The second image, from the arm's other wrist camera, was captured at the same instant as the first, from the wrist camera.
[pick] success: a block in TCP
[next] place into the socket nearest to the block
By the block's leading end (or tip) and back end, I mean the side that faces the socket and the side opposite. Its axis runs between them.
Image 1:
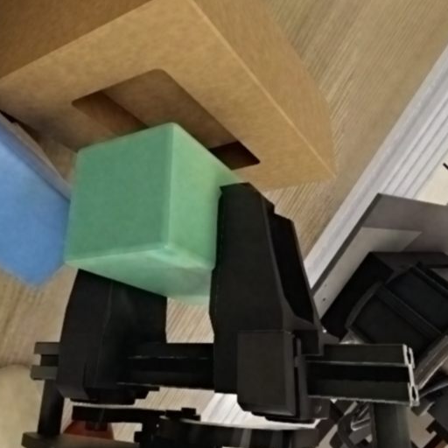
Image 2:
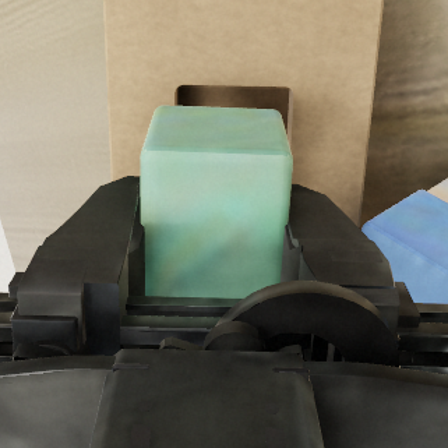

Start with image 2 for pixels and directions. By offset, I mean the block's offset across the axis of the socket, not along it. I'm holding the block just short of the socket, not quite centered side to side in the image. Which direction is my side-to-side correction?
Rightward.
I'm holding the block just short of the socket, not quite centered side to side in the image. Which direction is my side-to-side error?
Leftward.
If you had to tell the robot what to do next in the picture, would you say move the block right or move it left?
I'd say move it right.
